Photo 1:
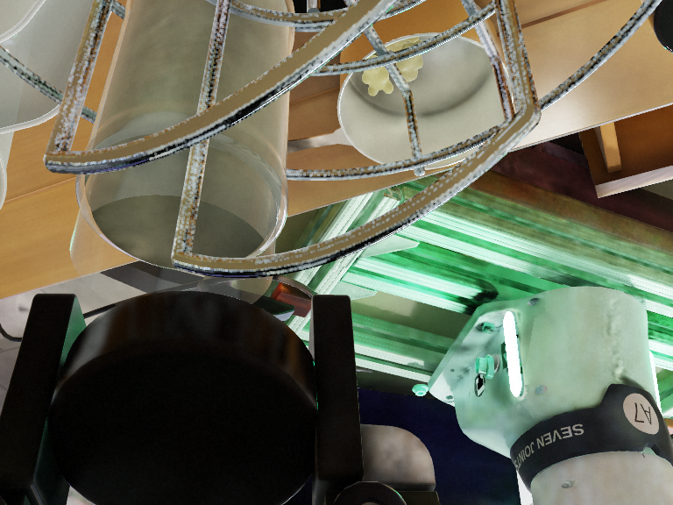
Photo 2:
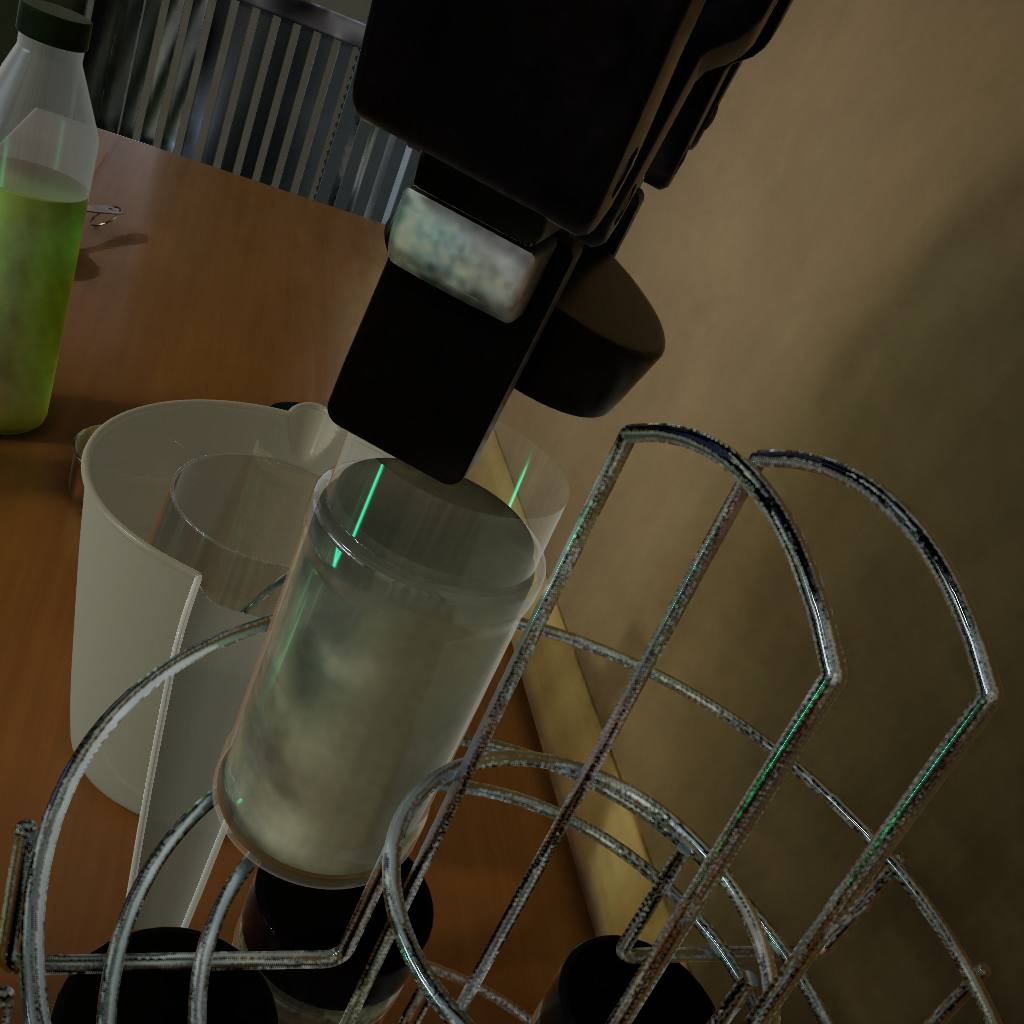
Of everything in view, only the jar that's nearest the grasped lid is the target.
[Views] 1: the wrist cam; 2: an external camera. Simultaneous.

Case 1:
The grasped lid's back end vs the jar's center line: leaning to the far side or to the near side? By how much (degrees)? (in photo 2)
4° to the near side
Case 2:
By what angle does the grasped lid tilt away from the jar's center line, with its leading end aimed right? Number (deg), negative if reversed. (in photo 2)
-17
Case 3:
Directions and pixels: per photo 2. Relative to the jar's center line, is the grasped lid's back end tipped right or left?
Right
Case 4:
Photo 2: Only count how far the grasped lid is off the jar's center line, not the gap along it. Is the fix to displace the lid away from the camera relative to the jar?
Yes
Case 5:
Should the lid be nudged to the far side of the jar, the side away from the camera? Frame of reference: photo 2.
Yes
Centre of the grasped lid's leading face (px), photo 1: (193, 391)
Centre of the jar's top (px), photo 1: (181, 215)
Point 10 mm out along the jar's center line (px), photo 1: (175, 253)
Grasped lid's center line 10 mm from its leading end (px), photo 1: (187, 433)
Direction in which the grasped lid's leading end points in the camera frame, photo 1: [-0.06, -0.55, 0.83]
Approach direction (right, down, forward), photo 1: [-0.01, -0.78, 0.63]
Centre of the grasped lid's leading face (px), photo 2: (504, 313)
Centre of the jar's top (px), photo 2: (437, 513)
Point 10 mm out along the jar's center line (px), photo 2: (457, 466)
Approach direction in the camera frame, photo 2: [-0.37, 0.82, 0.44]
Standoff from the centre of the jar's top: 40 mm
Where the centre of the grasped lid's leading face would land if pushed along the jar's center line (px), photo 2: (419, 525)
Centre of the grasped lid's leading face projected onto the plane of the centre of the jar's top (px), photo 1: (214, 220)
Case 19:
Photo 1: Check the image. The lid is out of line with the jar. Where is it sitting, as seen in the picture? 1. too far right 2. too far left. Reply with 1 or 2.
1
